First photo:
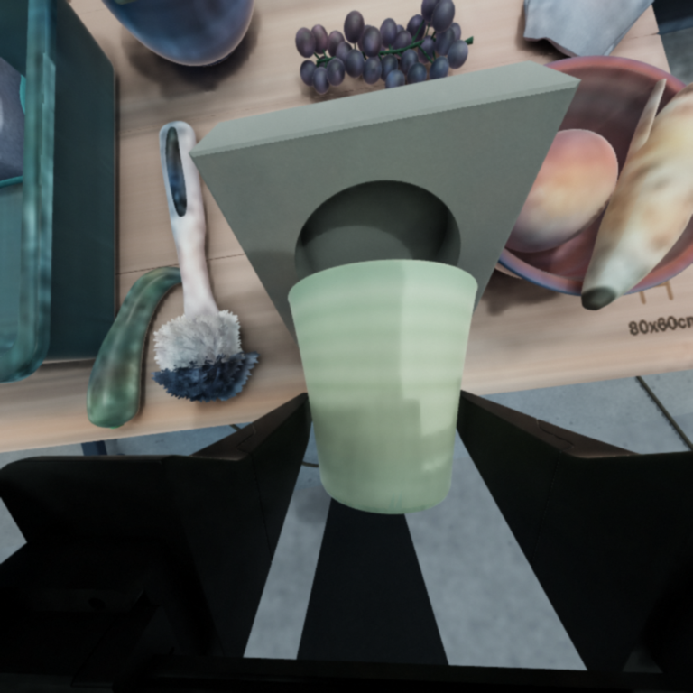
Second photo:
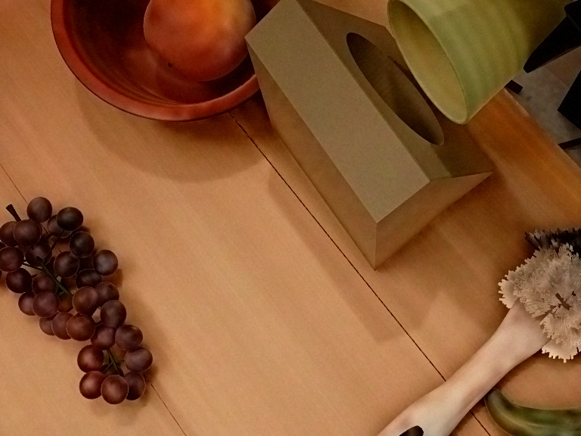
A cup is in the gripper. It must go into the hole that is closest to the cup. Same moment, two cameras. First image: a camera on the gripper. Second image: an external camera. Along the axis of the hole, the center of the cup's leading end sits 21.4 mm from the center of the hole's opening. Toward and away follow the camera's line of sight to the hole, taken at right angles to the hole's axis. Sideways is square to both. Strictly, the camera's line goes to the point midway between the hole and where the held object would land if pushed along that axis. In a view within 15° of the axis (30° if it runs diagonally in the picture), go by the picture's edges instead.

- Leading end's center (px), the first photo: (377, 300)
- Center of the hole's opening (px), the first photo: (375, 270)
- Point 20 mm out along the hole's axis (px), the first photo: (377, 299)
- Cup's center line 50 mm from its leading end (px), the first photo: (381, 412)
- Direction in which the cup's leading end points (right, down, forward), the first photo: [-0.01, -0.99, 0.12]
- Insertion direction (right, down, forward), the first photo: [0.01, -0.83, 0.55]
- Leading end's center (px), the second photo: (425, 62)
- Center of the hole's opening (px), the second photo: (396, 88)
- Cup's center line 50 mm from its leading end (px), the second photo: (503, 14)
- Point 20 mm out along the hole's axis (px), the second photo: (424, 64)
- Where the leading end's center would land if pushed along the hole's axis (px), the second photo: (396, 88)
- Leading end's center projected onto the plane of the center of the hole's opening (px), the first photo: (375, 270)
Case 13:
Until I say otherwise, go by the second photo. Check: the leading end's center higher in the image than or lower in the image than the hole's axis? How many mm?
0 mm
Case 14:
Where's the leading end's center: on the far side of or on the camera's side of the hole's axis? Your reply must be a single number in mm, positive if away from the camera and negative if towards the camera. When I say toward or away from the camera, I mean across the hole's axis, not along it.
-1
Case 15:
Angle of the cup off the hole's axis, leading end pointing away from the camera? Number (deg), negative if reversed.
-26
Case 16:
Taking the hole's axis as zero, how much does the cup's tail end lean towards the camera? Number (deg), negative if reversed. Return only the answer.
-26
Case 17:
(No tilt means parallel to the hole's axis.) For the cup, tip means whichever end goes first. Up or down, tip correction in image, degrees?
Down 9°
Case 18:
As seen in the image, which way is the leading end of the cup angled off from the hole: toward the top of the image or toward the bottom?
top
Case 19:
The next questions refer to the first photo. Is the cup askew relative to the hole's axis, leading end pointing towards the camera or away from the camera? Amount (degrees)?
Towards, 27°
